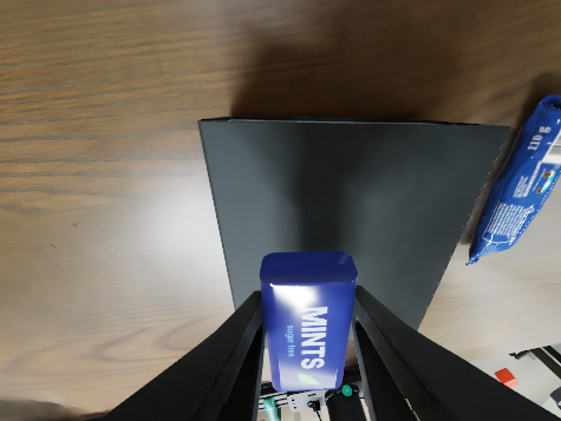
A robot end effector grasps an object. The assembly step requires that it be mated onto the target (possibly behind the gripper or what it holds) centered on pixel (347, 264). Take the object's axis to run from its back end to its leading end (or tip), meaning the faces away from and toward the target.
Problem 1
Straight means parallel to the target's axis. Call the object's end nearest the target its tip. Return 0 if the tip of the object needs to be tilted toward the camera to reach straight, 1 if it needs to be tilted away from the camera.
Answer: 0

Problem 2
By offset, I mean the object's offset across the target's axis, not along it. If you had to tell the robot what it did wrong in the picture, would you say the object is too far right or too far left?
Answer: I'd say it's too far left.

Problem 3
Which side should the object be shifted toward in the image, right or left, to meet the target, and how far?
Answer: Right, 34 mm

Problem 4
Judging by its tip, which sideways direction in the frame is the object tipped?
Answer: Right

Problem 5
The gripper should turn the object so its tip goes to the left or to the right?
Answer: So the tip goes to the left.

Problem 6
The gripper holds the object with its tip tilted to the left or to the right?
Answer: The tip is tilted to the right.

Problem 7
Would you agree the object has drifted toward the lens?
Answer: Yes

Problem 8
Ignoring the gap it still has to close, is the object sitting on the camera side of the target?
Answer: Yes

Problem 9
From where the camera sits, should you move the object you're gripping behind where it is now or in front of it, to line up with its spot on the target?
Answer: Behind
